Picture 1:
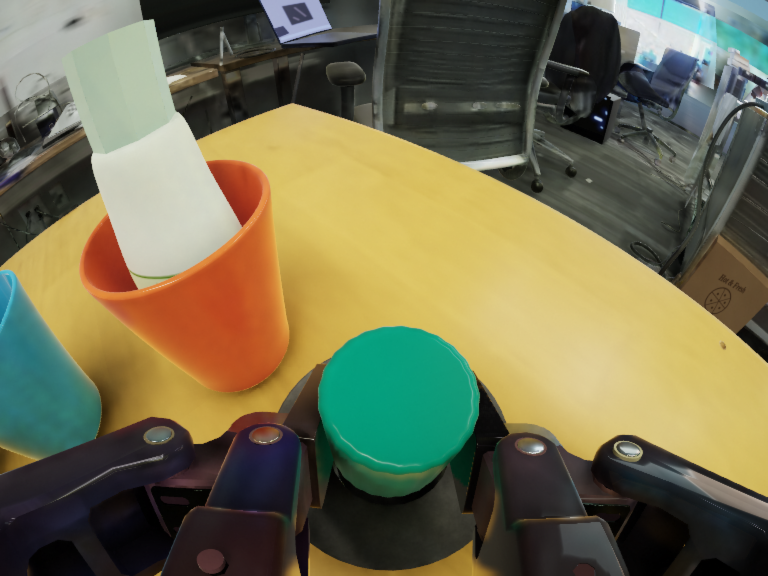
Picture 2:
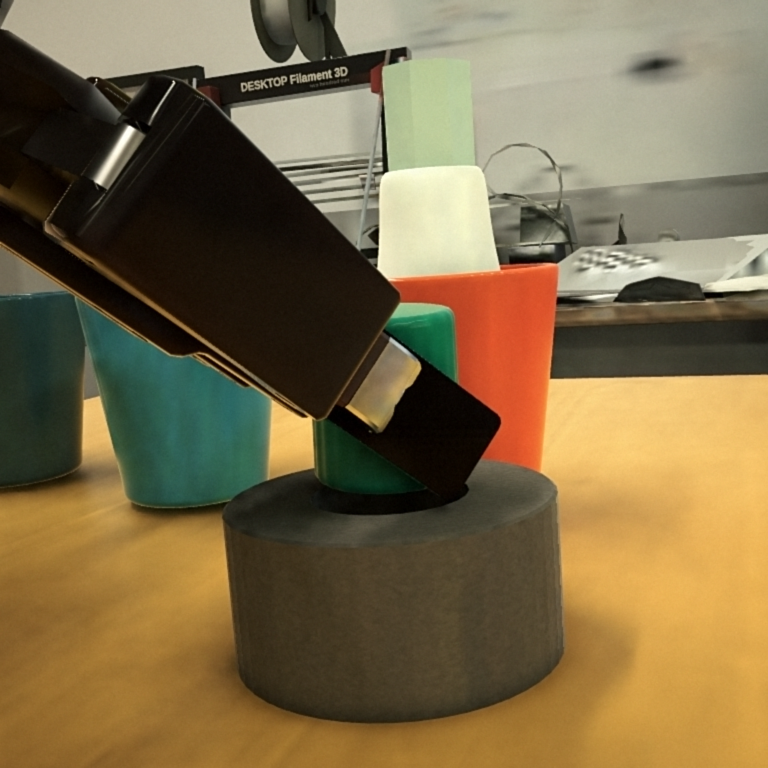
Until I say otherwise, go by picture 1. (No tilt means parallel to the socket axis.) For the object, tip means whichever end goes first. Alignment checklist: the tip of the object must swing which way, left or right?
right
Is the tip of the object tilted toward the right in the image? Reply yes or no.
no
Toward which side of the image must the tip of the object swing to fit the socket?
Right
